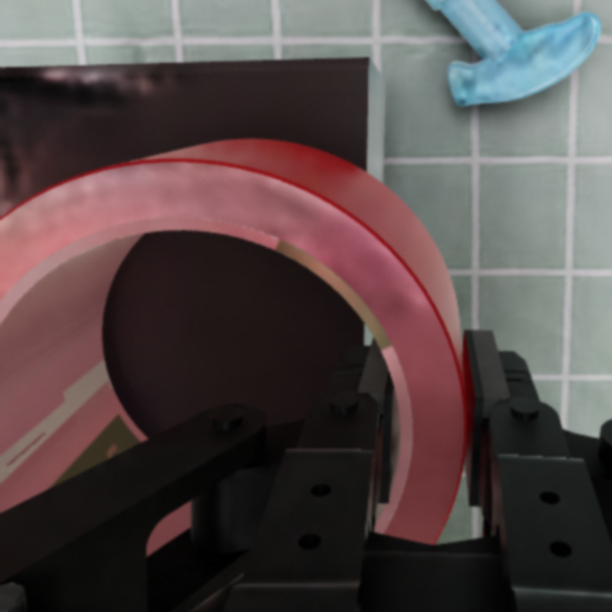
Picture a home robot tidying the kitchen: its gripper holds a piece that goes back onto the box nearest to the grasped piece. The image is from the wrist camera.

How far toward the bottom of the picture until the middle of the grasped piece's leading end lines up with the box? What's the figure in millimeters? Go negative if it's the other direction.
-14.7
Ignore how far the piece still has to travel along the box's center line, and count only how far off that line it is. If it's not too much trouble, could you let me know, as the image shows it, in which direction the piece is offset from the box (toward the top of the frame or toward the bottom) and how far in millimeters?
Toward the bottom of the frame, 14.7 mm
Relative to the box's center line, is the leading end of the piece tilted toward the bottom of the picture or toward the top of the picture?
Down
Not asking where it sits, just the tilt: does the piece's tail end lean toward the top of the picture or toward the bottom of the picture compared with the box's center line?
Up
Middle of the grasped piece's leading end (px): (258, 341)
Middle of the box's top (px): (178, 281)
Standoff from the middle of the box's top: 4.6 mm
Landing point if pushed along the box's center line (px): (263, 334)
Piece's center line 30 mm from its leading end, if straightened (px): (215, 404)
